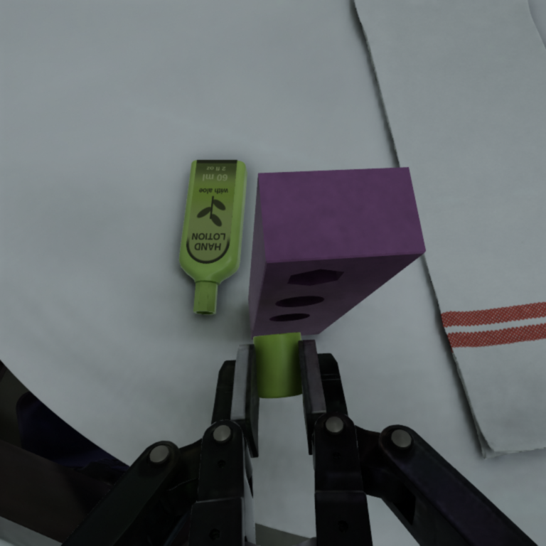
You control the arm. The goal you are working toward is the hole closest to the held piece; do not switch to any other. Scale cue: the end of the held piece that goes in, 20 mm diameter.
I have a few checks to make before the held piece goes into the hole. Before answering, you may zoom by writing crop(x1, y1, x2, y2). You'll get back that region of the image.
crop(150, 250, 340, 440)
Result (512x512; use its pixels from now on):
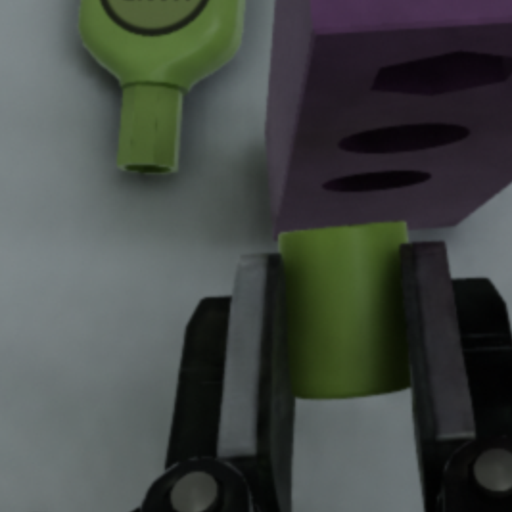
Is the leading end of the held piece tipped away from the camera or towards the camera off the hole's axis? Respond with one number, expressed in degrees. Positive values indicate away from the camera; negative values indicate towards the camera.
-6
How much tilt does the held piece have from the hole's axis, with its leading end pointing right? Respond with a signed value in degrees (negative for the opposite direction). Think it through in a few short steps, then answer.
Leading end at [341, 227]
20 mm back along its center line: [355, 362]
If it were straight, that would be at [354, 362]
The difference has a component of 0.9 px right
At about 6.74 px/mm, that's 0.9 / 6.74 = 0.1 mm
Its back end leans asin(0.1 / 20) = 0° that way
Final answer: 0
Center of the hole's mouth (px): [403, 139]
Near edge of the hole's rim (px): [404, 124]
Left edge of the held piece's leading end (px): [277, 233]
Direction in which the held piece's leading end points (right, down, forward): [-0.10, -0.98, 0.18]
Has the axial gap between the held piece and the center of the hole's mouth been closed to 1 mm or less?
No
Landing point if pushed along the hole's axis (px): [334, 143]
